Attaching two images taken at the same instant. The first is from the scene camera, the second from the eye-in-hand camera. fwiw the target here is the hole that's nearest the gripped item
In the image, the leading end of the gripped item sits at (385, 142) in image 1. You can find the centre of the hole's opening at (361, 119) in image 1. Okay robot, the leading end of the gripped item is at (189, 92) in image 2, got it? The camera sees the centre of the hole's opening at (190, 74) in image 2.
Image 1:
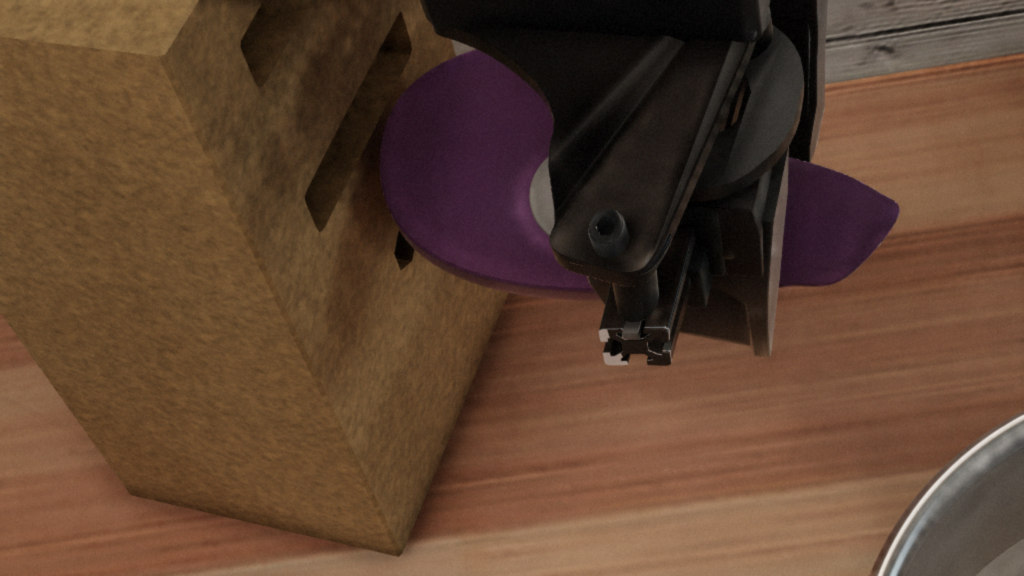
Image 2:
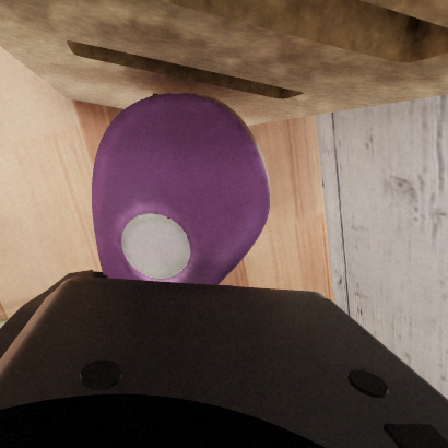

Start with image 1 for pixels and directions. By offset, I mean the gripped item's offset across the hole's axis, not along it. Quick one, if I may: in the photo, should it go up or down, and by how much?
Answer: Up, 3.4 mm
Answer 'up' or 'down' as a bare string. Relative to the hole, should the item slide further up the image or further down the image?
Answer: up
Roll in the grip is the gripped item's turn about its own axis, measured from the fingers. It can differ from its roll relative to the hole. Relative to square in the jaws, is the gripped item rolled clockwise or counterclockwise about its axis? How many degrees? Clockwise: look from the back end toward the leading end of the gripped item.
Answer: counterclockwise, 17 degrees
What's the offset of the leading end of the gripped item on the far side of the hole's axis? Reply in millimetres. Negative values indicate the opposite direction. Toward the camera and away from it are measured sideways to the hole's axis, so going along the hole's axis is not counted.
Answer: +6.4
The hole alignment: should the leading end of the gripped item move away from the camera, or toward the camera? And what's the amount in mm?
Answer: toward, 6.4 mm
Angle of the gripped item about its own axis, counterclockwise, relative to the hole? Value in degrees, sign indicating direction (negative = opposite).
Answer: +22
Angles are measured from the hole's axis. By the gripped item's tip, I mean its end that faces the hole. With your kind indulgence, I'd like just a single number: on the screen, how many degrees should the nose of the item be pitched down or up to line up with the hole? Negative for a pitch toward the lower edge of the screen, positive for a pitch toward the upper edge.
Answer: -3°
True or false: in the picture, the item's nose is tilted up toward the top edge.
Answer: True
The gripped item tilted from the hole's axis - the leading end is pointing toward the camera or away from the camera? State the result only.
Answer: toward
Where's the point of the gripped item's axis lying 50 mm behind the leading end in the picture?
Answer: (669, 194)
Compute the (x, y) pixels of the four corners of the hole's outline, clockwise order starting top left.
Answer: (400, 8), (413, 50), (320, 236), (302, 196)
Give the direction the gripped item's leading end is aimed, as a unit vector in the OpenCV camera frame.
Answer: [-0.97, -0.19, 0.14]
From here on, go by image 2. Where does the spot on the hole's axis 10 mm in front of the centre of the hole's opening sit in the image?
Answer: (182, 128)
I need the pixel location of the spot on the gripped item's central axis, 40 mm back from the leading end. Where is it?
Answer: (173, 256)
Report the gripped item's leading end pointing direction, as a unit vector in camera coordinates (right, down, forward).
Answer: [0.10, -0.91, -0.41]
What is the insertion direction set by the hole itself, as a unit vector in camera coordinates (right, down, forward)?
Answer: [0.16, -0.96, -0.23]
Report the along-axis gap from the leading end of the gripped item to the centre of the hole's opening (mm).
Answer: 2.1 mm
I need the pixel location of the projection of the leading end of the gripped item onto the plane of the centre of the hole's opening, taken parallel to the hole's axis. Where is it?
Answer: (190, 82)
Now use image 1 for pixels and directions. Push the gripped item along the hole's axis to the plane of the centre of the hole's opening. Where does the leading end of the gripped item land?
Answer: (374, 140)
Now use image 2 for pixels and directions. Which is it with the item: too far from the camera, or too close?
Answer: Too far from the camera, 7.2 mm.
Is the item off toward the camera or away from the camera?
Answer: away from the camera
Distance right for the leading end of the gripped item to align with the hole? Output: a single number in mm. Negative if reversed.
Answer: -0.4
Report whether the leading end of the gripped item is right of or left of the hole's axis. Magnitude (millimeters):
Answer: right, 0.4 mm
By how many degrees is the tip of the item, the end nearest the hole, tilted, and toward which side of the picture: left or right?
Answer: 3° to the left
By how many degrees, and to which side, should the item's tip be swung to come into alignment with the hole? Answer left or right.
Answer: 3 degrees, right
